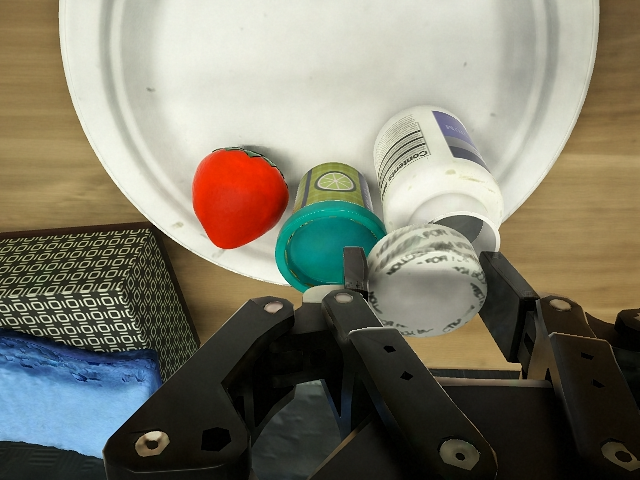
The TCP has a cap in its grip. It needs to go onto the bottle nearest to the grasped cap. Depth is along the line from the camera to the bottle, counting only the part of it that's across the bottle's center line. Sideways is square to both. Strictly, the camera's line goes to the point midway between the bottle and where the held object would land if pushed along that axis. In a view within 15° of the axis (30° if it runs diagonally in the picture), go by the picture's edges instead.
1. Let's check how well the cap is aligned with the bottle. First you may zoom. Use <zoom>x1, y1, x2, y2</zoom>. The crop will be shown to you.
<zoom>240, 140, 510, 410</zoom>
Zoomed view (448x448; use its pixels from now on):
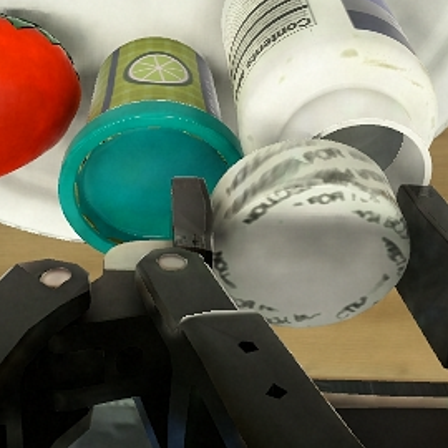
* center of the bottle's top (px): (356, 180)
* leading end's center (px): (298, 208)
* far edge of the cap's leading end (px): (318, 270)
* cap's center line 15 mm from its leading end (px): (308, 256)
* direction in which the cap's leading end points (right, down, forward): [0.03, -0.59, 0.81]
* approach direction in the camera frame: [0.02, -0.59, 0.81]
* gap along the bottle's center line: 3 mm
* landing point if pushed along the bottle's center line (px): (296, 201)
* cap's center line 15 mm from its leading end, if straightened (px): (309, 256)
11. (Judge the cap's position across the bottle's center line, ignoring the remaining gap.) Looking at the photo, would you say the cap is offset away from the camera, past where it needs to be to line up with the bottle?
Yes
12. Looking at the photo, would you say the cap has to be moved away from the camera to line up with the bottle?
No
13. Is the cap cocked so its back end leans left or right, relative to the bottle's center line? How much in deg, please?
left, 1°
